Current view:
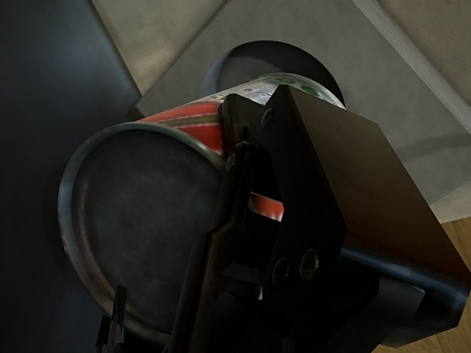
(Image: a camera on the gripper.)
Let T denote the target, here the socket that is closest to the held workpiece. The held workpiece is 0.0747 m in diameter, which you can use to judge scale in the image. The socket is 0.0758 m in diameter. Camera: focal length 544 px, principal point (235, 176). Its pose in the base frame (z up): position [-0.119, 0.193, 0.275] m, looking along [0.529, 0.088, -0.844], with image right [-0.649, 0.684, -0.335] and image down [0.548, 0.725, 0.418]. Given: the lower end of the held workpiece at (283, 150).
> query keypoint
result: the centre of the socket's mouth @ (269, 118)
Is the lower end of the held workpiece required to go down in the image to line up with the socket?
No
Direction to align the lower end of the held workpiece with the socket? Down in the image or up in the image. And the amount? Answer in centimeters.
Up, 1.26 cm
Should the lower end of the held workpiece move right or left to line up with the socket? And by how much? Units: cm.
Left, 0.99 cm
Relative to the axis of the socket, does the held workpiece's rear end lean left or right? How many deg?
Left, 6°
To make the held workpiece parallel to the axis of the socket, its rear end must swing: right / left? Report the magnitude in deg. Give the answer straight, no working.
Right, 6°
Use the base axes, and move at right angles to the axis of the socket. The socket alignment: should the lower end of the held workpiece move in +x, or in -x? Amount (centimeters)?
-x, 0.24 cm
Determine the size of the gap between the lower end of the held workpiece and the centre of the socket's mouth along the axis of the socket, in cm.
0.81 cm
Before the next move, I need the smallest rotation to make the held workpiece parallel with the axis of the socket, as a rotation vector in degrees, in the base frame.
[-9, 1, 0]
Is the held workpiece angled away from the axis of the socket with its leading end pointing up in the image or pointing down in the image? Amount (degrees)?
Down, 7°
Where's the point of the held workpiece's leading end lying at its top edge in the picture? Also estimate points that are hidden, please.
(289, 73)
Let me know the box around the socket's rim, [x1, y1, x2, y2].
[198, 40, 346, 186]
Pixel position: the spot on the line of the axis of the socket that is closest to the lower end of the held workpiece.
(264, 123)
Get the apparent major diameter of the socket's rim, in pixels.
154 px
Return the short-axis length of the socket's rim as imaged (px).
140 px
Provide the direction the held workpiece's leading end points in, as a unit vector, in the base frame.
[0.01, 0.16, -0.99]
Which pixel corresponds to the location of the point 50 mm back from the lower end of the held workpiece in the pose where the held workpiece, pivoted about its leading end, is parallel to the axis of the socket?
(251, 196)
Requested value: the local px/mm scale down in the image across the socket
1.9
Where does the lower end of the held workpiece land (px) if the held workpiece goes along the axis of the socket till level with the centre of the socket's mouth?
(287, 144)
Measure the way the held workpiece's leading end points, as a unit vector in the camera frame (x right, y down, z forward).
[0.43, -0.29, 0.85]
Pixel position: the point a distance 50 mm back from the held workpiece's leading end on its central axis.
(239, 181)
